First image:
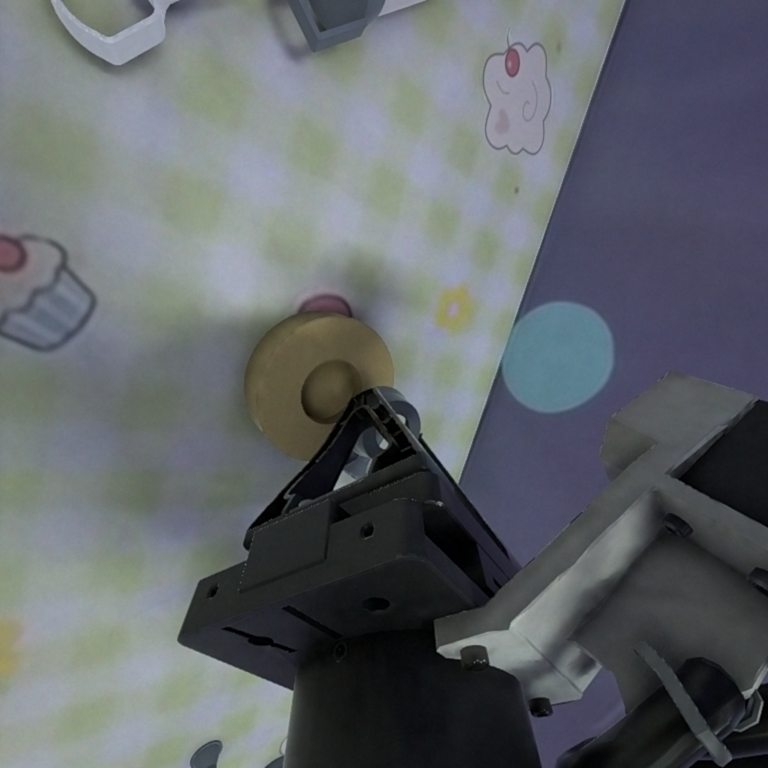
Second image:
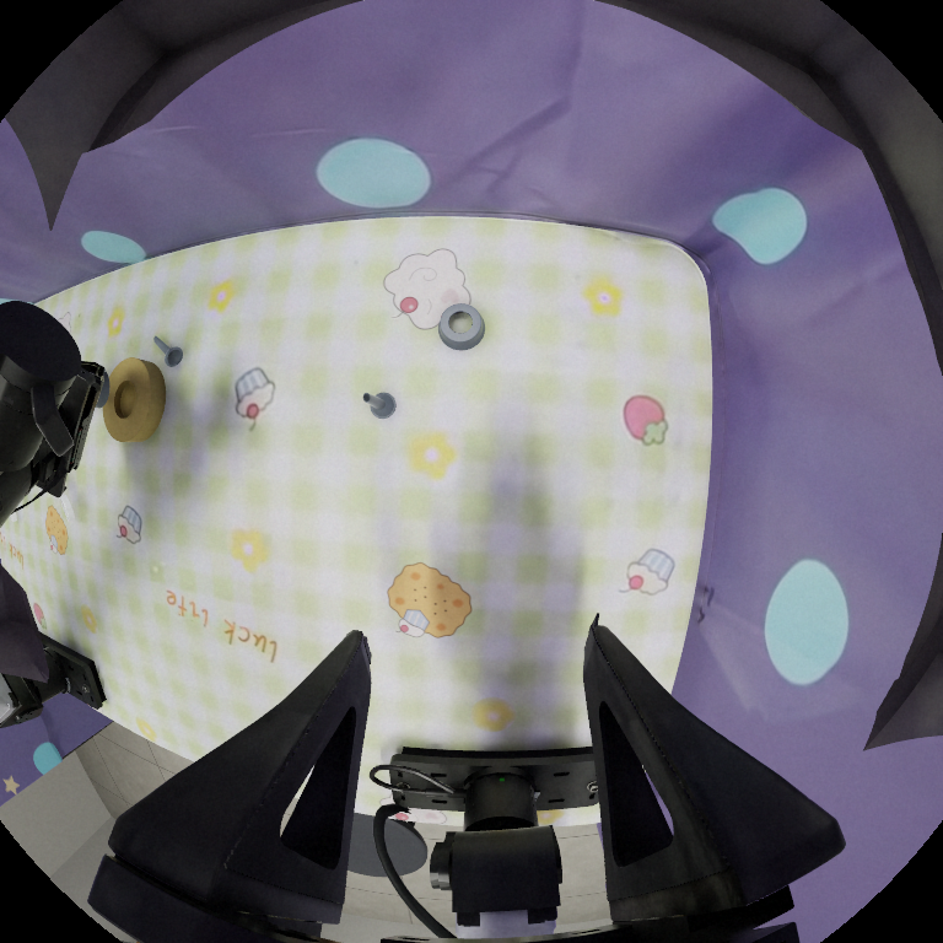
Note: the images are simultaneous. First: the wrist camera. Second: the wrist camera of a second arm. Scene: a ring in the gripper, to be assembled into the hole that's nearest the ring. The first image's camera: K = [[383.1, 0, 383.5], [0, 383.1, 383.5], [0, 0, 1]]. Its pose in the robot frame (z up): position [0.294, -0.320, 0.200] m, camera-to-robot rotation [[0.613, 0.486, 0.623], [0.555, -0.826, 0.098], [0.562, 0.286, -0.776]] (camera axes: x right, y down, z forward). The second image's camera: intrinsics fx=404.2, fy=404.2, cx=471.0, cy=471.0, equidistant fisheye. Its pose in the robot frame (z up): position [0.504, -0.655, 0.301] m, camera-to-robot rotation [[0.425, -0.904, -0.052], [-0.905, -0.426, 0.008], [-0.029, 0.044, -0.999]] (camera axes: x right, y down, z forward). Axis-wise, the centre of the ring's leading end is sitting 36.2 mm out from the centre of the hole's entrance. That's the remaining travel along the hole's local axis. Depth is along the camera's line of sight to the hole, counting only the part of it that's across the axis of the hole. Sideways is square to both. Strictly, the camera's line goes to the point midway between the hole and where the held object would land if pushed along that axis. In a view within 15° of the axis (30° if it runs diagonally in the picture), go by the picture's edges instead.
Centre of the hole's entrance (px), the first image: x=333, y=392
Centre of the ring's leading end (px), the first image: x=377, y=421
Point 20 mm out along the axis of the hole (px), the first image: x=351, y=404
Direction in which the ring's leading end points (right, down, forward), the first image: [-0.48, -0.25, 0.84]
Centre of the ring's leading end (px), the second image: x=99, y=388
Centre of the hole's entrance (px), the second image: x=124, y=399
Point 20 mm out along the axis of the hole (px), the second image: x=110, y=397
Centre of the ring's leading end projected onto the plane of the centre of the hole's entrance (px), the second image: x=126, y=392
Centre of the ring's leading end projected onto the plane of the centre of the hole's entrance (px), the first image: x=342, y=398
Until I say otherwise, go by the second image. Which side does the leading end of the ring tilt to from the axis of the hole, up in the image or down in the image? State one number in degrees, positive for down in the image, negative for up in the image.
-7
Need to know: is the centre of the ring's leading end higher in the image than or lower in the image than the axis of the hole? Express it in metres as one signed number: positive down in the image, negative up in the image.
-0.0069
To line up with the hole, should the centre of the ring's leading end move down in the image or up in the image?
Down
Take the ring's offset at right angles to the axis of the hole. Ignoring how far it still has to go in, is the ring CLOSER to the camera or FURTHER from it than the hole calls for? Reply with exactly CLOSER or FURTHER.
CLOSER
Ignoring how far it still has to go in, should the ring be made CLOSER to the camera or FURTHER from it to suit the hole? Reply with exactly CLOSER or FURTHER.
FURTHER
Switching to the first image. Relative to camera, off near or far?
Far
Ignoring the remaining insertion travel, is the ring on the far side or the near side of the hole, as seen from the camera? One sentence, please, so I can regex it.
It is on the far side.
